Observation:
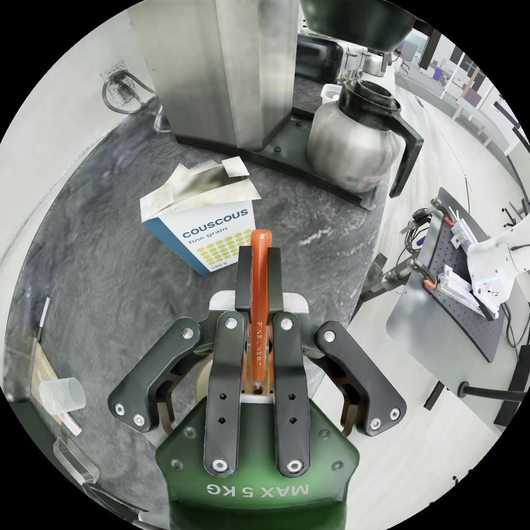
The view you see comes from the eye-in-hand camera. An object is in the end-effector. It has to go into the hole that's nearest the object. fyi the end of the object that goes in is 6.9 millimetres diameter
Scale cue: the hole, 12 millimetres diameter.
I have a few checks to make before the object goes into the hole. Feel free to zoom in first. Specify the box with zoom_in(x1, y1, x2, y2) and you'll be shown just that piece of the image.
zoom_in(200, 330, 300, 430)
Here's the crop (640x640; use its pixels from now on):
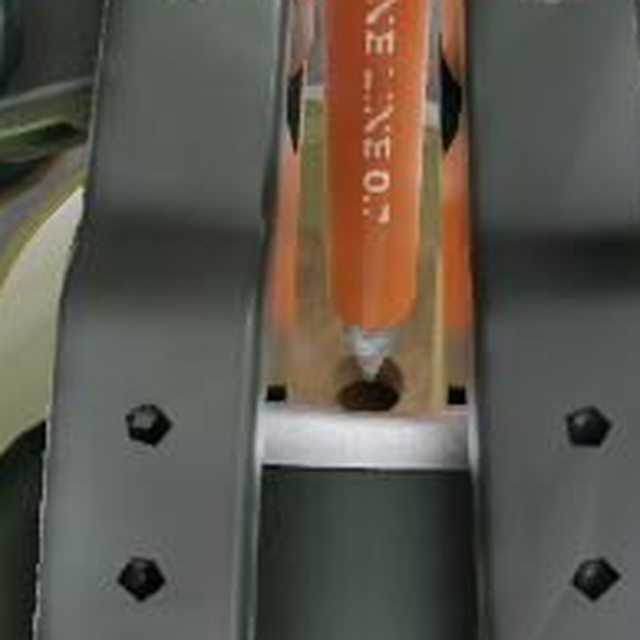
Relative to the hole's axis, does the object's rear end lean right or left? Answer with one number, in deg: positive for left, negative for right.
0
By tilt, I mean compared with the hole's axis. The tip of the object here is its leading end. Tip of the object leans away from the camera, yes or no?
No
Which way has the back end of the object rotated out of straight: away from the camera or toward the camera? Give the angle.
Away from the camera, 9°
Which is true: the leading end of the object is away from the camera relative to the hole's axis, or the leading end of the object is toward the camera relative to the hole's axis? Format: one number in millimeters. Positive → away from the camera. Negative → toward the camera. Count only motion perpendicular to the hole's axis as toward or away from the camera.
-5.4
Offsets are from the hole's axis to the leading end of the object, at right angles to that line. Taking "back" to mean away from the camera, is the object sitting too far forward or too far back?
too far forward
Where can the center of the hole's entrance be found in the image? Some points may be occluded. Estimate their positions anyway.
[367, 383]
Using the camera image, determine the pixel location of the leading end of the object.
[369, 378]
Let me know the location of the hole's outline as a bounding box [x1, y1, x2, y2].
[330, 351, 404, 416]
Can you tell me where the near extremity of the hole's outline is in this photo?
[367, 416]
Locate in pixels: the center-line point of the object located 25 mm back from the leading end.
[370, 284]
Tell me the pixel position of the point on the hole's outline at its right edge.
[404, 383]
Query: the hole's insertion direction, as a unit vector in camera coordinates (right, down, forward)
[-0.03, 0.85, 0.52]
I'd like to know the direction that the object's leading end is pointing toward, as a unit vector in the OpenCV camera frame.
[-0.03, 0.93, 0.38]
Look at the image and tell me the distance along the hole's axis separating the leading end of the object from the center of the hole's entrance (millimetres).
15.0 mm
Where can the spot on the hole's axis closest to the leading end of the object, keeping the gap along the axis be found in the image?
[367, 347]
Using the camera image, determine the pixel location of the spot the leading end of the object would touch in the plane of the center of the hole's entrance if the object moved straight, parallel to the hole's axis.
[369, 413]
